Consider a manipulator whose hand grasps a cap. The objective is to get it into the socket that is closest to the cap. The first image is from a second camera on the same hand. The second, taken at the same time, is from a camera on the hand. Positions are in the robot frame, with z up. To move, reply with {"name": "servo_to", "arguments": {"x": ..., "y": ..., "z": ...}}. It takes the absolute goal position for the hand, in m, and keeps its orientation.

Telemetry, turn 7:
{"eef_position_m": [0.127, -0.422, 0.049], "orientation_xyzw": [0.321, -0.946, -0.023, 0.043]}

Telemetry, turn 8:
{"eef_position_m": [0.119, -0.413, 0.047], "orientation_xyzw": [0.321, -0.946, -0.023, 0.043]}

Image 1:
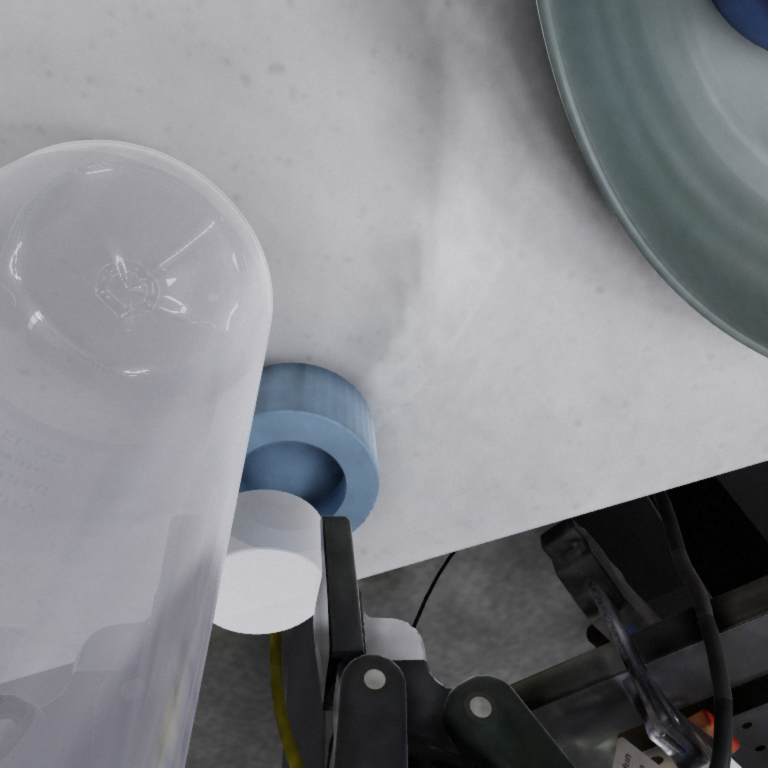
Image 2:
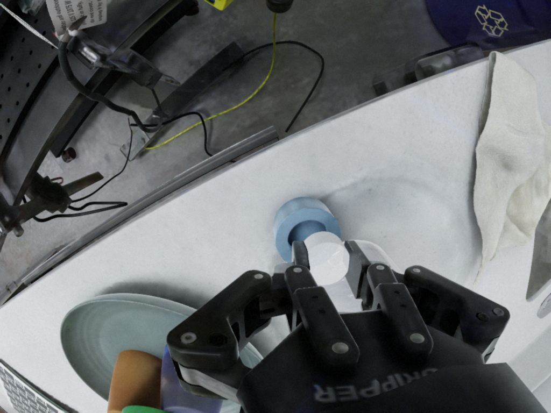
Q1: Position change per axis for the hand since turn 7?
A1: [-0.008, 0.009, -0.002]
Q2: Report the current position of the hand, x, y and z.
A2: [0.119, -0.413, 0.047]
